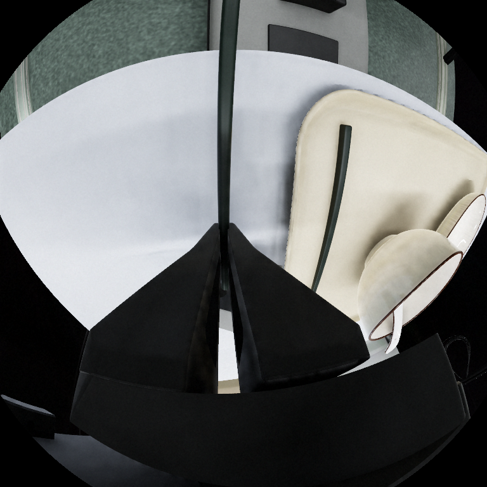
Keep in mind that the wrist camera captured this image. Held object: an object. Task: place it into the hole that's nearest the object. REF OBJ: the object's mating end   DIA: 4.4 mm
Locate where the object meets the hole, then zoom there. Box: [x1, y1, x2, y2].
[160, 240, 260, 340]
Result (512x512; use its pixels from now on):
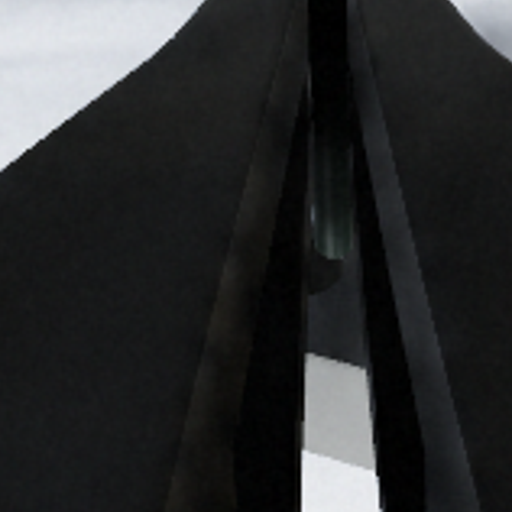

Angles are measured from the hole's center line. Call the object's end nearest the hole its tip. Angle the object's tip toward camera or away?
toward

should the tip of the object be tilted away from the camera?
no

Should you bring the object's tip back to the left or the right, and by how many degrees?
The right, 5°

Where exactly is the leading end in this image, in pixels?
(333, 247)

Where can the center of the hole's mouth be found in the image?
(308, 265)

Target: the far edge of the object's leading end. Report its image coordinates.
(330, 231)

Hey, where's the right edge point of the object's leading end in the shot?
(353, 244)

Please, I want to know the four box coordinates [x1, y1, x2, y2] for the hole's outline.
[271, 236, 344, 294]

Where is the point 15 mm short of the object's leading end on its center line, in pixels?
(331, 155)

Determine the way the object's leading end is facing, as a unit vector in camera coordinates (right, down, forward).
[-0.05, 0.77, 0.64]

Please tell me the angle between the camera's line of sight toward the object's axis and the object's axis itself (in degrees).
37

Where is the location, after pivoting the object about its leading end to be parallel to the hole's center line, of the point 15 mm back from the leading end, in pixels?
(318, 154)
